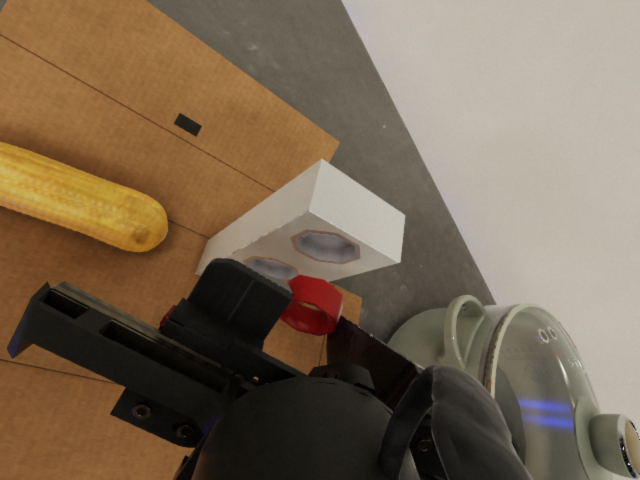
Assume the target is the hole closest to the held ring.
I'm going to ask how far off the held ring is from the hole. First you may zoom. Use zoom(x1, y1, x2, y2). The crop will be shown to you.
zoom(260, 210, 390, 340)
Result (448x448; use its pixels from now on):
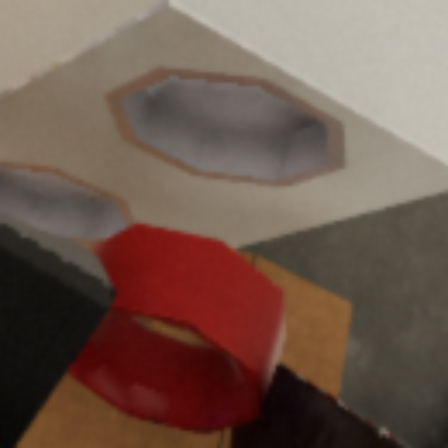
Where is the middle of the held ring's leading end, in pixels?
(186, 292)
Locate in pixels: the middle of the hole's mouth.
(226, 131)
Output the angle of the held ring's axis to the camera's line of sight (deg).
58 degrees
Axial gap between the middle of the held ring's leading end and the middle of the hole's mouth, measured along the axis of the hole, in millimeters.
27.8 mm
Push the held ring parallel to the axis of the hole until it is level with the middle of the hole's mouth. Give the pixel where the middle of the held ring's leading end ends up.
(220, 137)
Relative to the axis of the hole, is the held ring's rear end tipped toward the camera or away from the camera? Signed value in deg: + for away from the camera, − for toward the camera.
-15
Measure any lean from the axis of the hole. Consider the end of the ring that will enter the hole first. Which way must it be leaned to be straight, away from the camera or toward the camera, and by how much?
Toward the camera, 15°
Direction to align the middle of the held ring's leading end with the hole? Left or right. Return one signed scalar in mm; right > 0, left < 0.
0.8
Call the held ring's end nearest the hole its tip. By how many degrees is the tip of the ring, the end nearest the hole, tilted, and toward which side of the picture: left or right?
7° to the right
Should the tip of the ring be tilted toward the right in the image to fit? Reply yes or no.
no
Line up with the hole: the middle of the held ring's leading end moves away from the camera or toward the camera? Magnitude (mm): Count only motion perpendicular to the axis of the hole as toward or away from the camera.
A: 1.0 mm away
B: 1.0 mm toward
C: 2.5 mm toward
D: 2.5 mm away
C
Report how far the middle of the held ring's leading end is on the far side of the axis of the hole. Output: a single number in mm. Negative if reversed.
2.5
